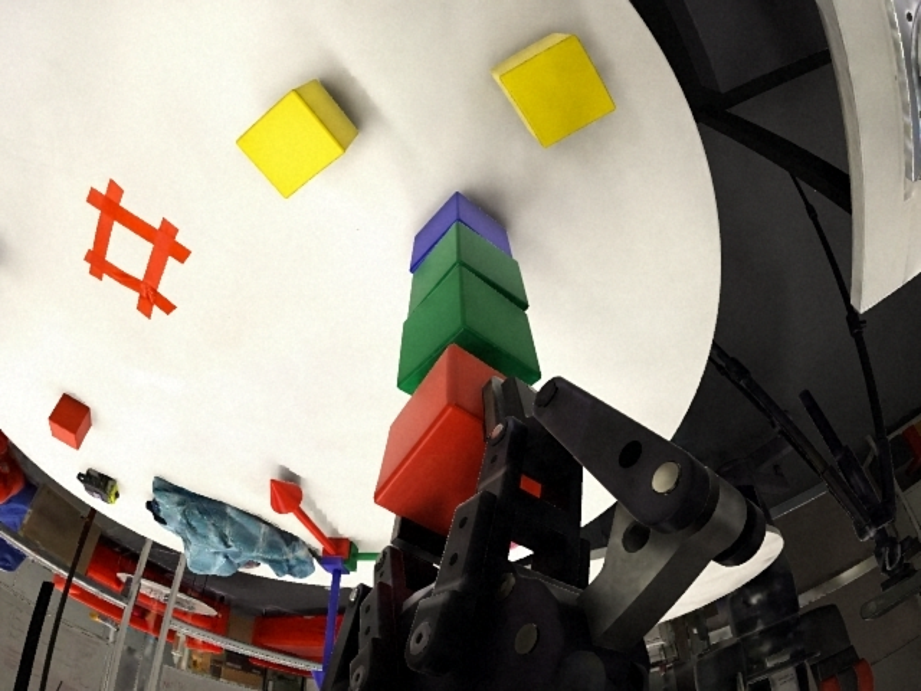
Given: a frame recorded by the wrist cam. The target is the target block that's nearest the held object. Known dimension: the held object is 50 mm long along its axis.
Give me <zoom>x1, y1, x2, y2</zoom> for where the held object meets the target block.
<zoom>200, 220, 540, 560</zoom>
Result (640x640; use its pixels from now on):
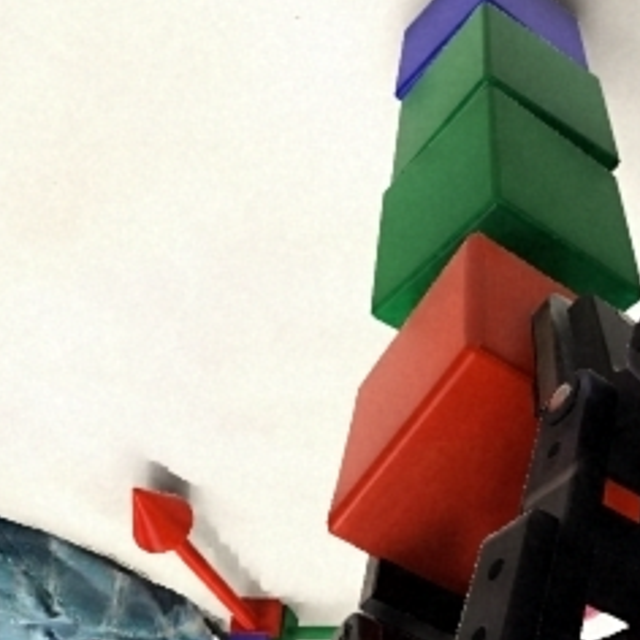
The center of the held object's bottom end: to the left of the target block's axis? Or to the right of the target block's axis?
left
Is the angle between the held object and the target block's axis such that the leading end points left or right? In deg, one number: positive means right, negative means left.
0
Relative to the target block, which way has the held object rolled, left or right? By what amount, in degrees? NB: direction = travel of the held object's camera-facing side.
6° left
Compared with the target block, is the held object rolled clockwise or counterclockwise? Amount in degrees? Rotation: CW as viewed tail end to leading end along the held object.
6° counterclockwise
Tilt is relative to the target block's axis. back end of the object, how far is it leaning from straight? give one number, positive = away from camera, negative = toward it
-20°
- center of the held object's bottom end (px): [502, 367]
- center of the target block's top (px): [507, 308]
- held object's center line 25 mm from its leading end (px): [504, 430]
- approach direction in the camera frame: [-0.03, -0.66, 0.75]
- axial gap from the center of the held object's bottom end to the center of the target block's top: 18.7 mm
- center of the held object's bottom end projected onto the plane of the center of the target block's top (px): [499, 308]
